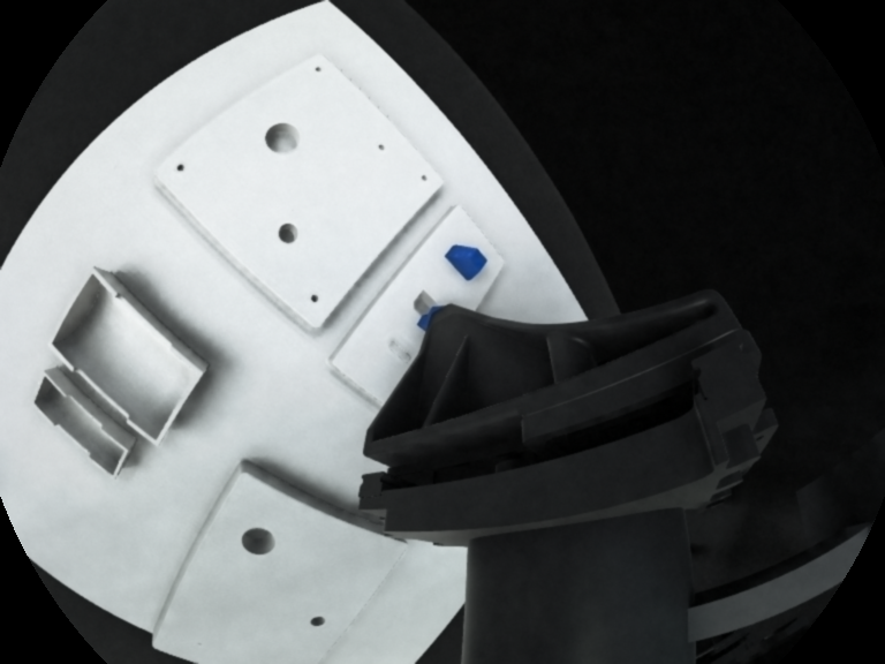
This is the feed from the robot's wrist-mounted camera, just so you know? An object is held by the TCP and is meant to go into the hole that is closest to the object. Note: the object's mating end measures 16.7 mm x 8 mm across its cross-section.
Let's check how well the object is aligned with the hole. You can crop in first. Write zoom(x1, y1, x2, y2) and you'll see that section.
zoom(340, 250, 480, 390)
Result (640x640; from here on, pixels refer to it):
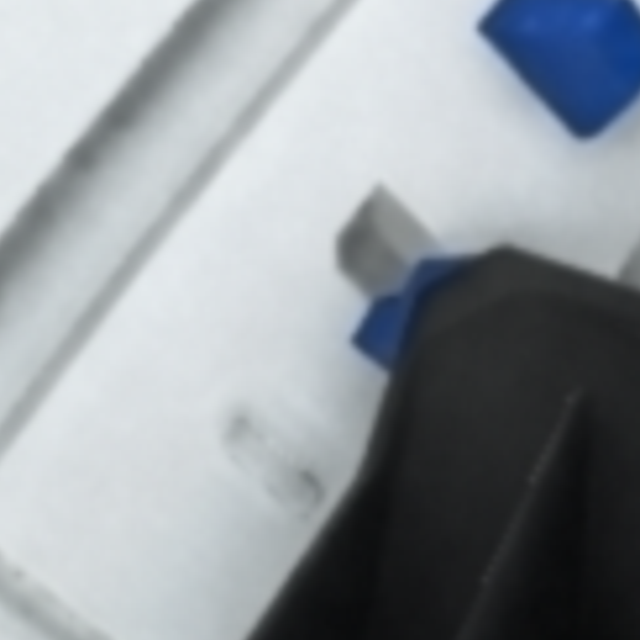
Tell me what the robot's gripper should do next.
Swing the object's back end 4° toward the camera, pivoting on its leading end. Twist it 5° clockwise, as seen from its back end. Move the object 9.3 mm up in the image. Then guide it straight in.
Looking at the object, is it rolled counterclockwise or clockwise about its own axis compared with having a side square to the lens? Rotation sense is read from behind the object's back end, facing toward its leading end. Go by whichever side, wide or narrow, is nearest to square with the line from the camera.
Clockwise
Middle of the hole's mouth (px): [410, 273]
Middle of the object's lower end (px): [413, 353]
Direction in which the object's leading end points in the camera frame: [-0.63, -0.03, 0.78]
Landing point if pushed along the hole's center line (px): [406, 353]
